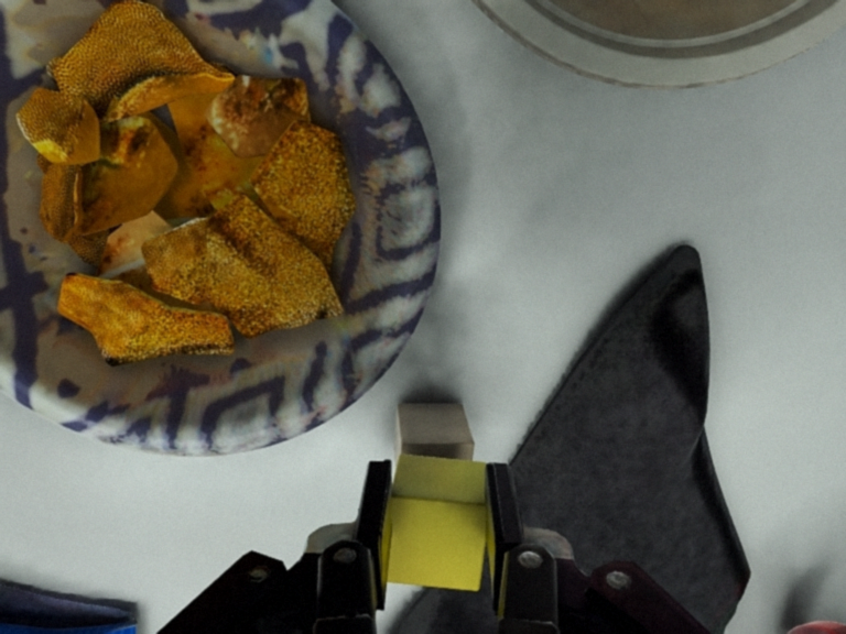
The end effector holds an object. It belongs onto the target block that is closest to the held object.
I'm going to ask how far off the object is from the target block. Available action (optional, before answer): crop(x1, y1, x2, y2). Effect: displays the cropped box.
crop(340, 380, 540, 580)
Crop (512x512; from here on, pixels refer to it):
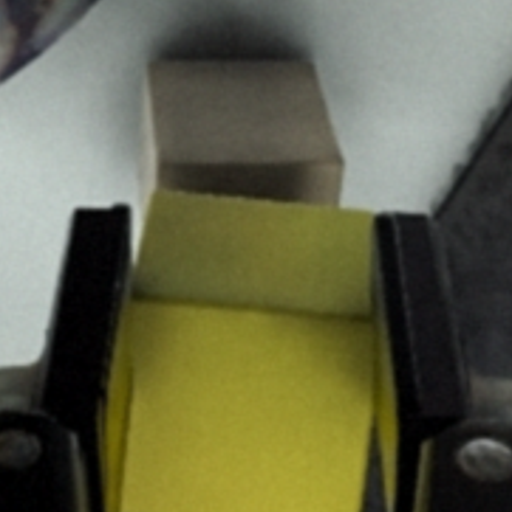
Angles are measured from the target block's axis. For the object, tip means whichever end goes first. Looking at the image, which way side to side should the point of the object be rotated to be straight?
Left
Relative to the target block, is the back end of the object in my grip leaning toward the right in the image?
No
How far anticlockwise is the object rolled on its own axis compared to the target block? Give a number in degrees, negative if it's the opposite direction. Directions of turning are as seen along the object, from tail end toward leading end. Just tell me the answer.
-1
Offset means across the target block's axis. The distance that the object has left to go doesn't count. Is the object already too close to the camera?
Yes
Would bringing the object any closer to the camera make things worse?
Yes
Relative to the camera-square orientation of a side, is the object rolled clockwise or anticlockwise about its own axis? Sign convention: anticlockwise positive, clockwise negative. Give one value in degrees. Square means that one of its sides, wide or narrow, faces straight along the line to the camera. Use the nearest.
-5
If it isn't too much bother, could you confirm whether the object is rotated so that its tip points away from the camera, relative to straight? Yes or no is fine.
Yes
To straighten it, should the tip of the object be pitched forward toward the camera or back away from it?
The tip should be pitched forward toward the camera.
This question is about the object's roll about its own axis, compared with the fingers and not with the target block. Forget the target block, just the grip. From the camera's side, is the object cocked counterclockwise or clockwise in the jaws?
clockwise
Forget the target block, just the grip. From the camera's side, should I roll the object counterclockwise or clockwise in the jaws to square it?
counterclockwise
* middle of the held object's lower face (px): [252, 298]
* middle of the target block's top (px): [245, 227]
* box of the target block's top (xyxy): [146, 161, 347, 292]
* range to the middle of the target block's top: 24.0 cm
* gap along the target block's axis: 18.3 mm
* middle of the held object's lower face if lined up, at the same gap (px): [266, 308]
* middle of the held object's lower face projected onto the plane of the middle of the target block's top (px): [232, 218]
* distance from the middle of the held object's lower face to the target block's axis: 2.6 mm
